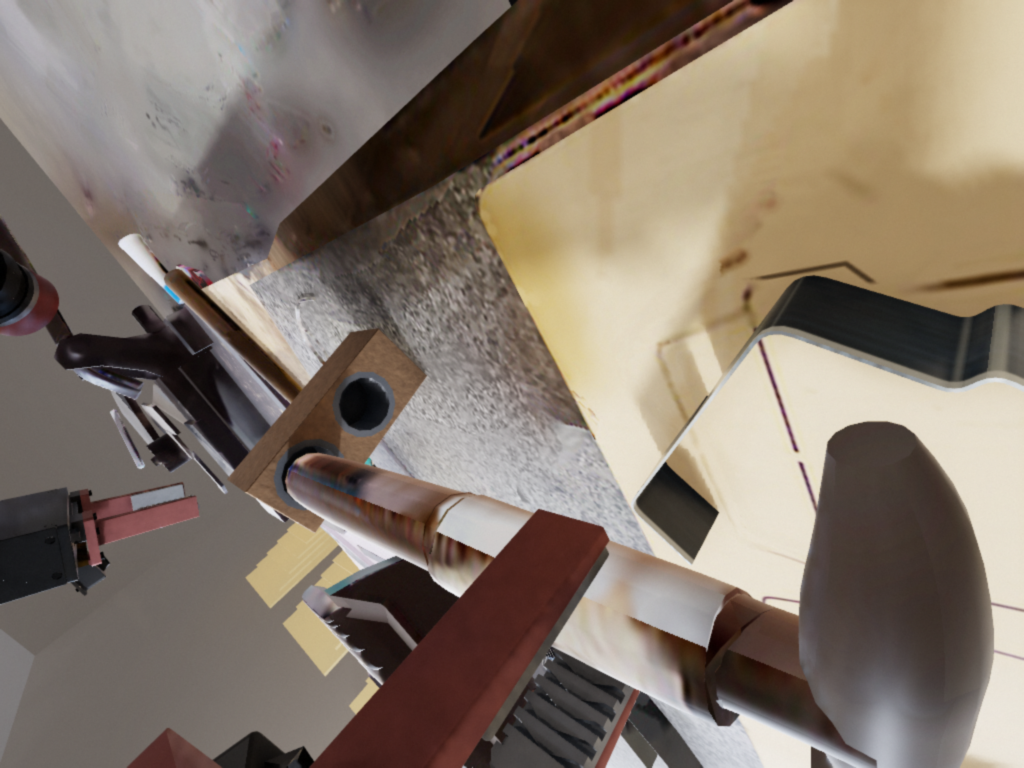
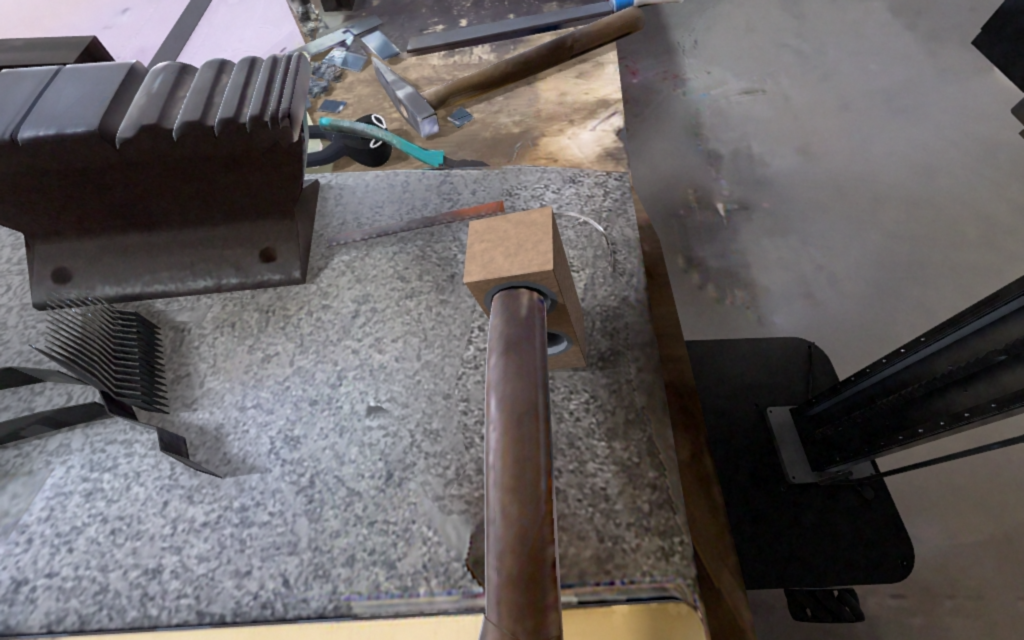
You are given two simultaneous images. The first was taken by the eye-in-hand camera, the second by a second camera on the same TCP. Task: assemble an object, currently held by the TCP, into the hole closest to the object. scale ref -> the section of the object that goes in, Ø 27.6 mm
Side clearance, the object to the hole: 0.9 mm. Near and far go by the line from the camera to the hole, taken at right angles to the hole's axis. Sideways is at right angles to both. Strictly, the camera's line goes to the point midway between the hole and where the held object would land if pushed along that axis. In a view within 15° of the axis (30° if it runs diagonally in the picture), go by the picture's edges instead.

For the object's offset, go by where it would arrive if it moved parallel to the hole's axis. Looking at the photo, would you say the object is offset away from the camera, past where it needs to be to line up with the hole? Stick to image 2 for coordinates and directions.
No
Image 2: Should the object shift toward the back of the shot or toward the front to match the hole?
Toward the back
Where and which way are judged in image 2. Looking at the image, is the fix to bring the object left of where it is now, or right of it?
The fix is to bring it right.
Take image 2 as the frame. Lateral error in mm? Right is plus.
-1.0 mm
